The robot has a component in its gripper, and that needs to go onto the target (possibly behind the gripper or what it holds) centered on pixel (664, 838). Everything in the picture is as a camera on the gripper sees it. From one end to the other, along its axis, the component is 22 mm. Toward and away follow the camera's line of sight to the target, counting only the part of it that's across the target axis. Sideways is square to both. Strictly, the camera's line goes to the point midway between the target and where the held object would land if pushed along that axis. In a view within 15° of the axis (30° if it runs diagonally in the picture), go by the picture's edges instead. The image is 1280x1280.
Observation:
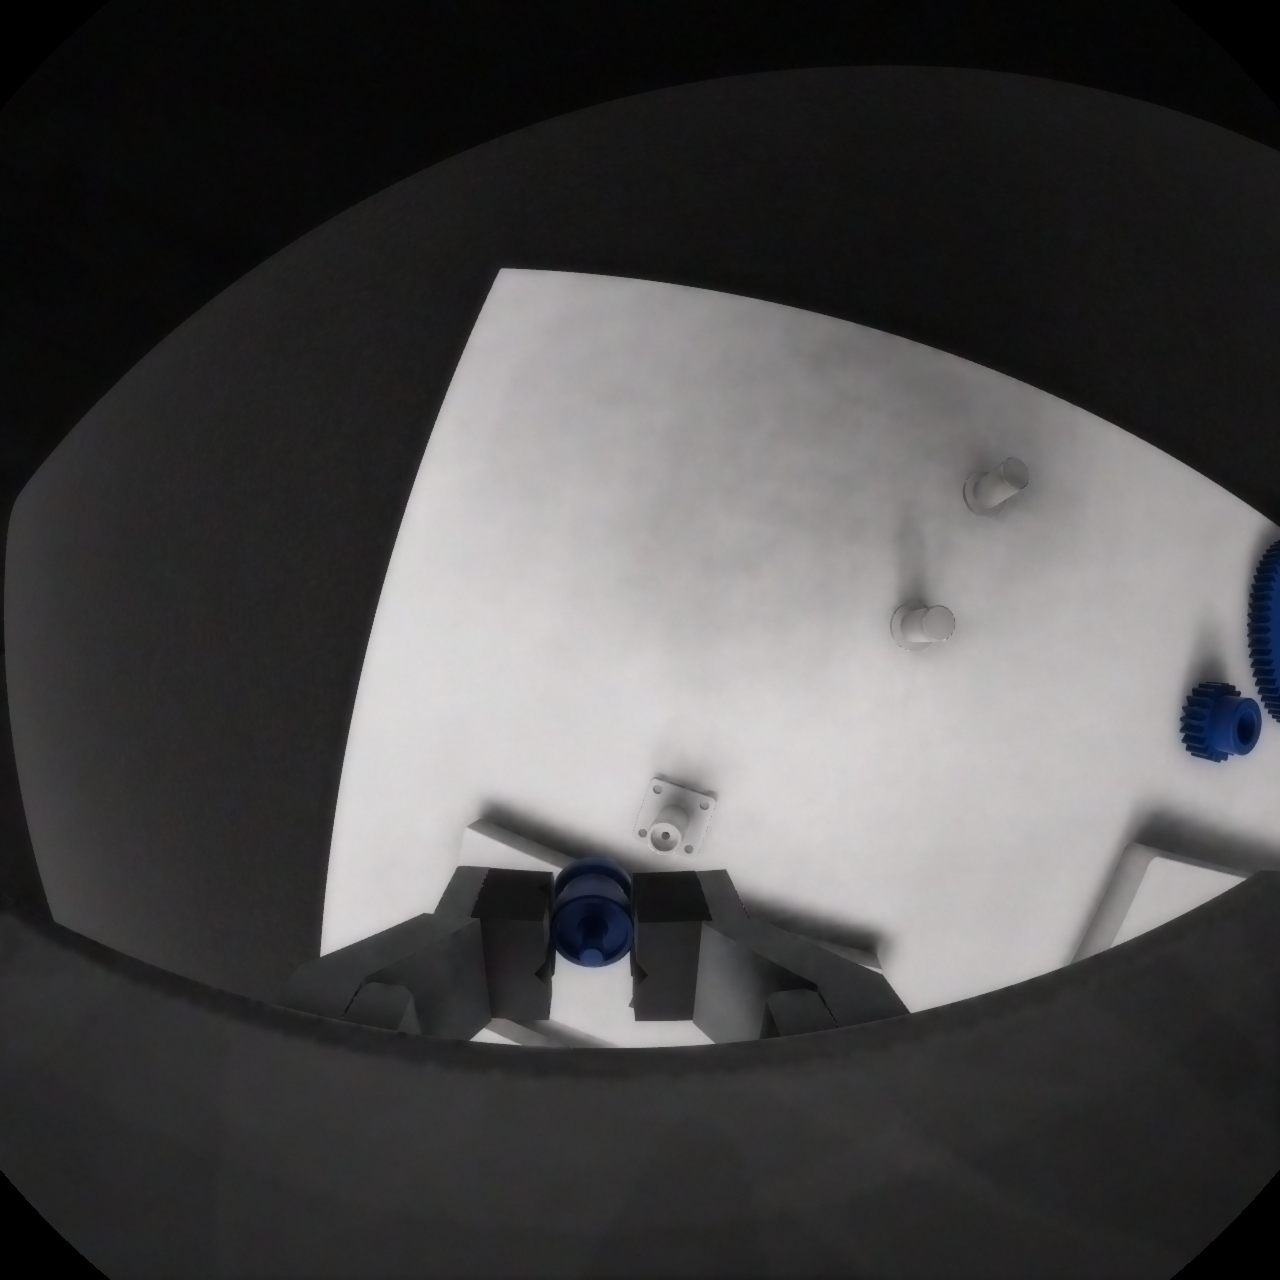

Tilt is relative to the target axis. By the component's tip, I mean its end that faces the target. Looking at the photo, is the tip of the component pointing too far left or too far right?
It's pointing too far left.
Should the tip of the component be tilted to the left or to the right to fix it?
The tip should be tilted to the right.
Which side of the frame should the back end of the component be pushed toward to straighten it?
Left
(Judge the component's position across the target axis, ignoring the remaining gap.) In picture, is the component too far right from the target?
No
